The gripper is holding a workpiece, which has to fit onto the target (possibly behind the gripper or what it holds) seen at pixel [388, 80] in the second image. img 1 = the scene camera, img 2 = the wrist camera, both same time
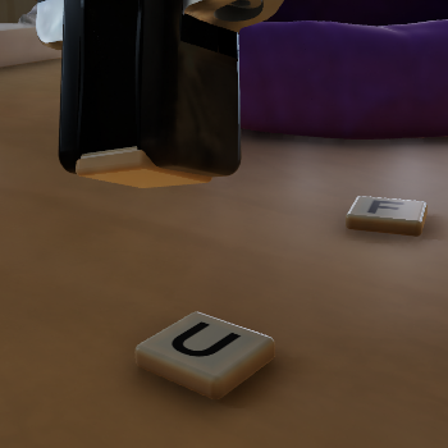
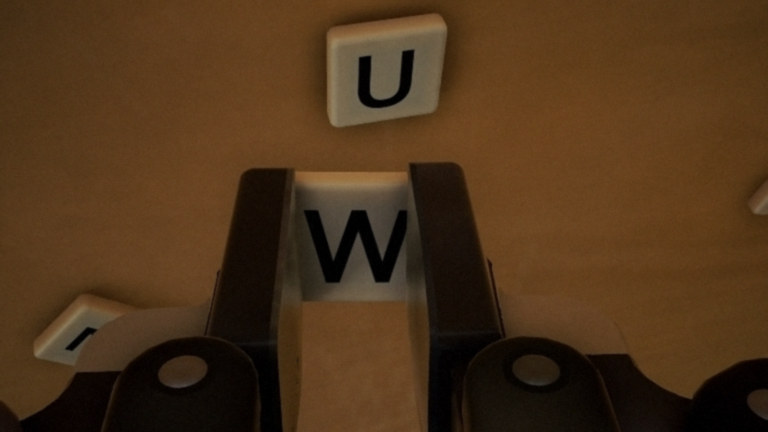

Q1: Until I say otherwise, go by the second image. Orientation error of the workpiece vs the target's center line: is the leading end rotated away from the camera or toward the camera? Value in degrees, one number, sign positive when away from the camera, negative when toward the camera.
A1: 25
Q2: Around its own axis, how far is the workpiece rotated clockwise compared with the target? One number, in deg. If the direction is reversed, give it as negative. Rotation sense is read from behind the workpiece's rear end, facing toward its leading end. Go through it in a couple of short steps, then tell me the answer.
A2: Across its leading end, its midline runs from (286, 230) to (422, 230)
Matched to the target, that would run from (286, 233) to (423, 228)
So it's rolled about 2° clockwise
=> 2
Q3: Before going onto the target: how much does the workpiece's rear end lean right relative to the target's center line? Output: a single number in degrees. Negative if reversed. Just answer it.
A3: -6
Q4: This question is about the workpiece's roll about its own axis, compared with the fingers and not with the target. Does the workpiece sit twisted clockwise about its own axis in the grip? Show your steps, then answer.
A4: Across its leading end, its midline runs from (286, 230) to (422, 230)
Square in the fingers, that would run from (286, 232) to (423, 229)
So it's rolled about 2° clockwise
=> yes
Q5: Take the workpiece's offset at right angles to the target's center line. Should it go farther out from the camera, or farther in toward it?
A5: Farther out from the camera, 2.9 mm.
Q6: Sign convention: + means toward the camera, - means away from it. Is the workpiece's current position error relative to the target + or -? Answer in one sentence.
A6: The error is +.
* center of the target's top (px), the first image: (204, 341)
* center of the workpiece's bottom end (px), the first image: (143, 179)
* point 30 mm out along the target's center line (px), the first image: (199, 181)
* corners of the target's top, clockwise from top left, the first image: (131, 345), (195, 308), (278, 337), (216, 381)
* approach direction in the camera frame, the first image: [0.06, 0.98, 0.18]
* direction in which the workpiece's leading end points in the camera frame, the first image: [-0.06, 0.97, -0.25]
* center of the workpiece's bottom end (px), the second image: (355, 230)
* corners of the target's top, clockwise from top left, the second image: (331, 41), (451, 25), (438, 114), (330, 131)
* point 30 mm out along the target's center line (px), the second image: (445, 221)
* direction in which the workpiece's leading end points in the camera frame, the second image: [-0.05, -0.48, 0.88]
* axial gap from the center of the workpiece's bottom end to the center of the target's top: 28.4 mm
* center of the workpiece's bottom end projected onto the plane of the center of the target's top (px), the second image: (311, 93)
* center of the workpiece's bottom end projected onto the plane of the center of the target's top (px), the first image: (150, 322)
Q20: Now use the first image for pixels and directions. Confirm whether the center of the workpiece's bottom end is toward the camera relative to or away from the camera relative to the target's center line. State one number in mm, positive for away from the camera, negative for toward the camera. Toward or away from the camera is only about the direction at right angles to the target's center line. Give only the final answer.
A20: 7.7
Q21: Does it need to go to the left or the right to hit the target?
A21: right
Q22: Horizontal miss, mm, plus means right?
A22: -9.9 mm
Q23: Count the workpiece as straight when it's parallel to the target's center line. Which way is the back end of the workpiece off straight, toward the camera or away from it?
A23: Away from the camera, by 25°.
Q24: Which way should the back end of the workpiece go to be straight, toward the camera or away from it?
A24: Toward the camera, by 25°.
